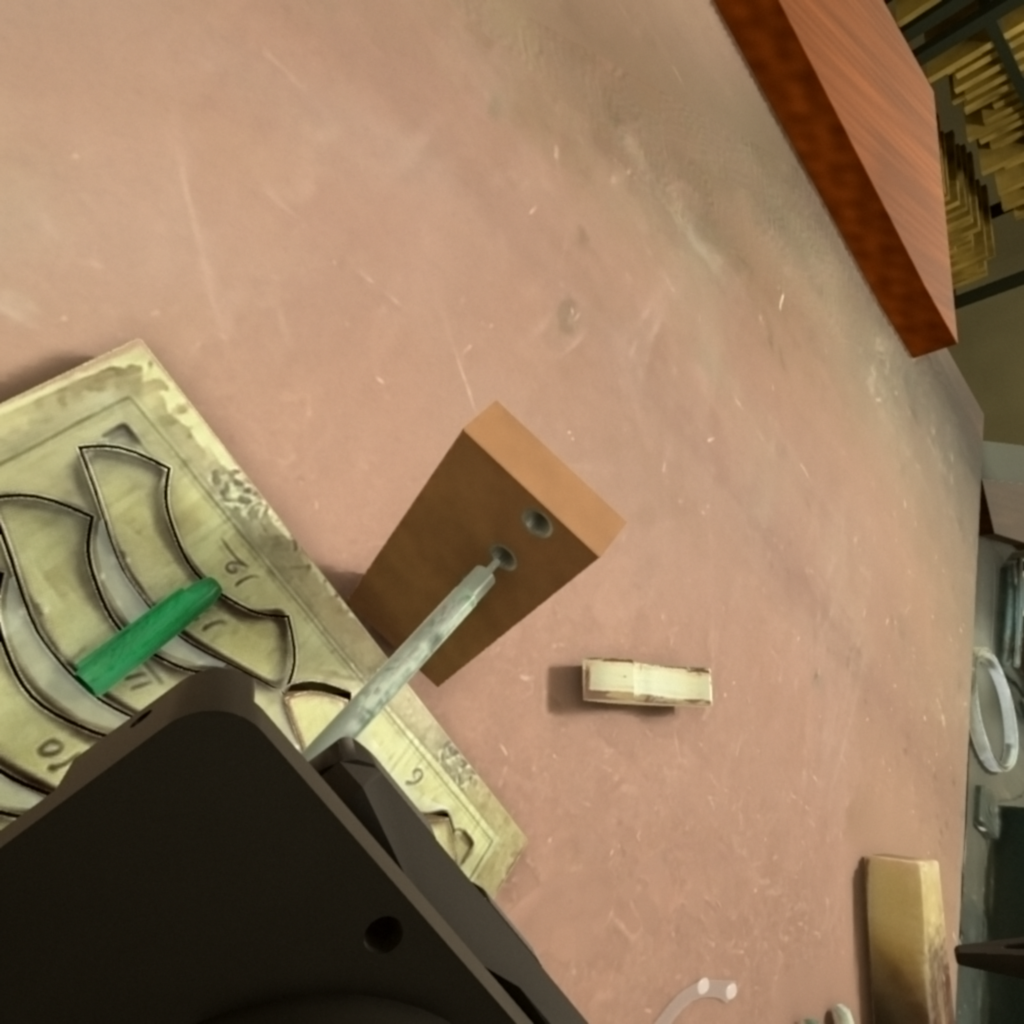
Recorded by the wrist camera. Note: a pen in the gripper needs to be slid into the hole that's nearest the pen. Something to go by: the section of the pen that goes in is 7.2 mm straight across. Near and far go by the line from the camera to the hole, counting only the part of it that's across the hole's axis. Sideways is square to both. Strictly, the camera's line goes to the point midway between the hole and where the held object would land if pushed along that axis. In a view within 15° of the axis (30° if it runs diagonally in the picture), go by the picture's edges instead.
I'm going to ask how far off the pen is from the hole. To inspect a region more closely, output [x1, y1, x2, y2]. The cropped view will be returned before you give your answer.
[420, 530, 520, 630]
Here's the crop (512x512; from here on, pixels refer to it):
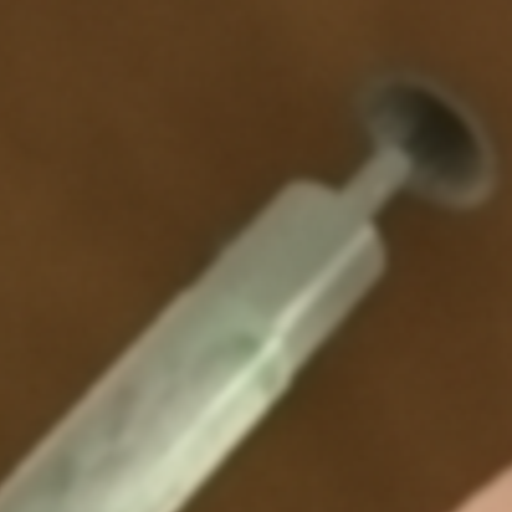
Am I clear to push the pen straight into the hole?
Yes. It's lined up and straight, so push it straight in.
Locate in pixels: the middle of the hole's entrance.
(423, 139)
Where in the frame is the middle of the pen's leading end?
(401, 154)
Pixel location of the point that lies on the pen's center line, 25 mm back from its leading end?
(143, 438)
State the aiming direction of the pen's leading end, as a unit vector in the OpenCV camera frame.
[0.55, -0.57, 0.61]
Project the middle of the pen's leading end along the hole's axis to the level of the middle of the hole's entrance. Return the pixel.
(415, 139)
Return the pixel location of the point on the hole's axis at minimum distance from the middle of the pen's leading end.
(409, 155)
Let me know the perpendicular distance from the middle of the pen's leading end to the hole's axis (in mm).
0.6 mm
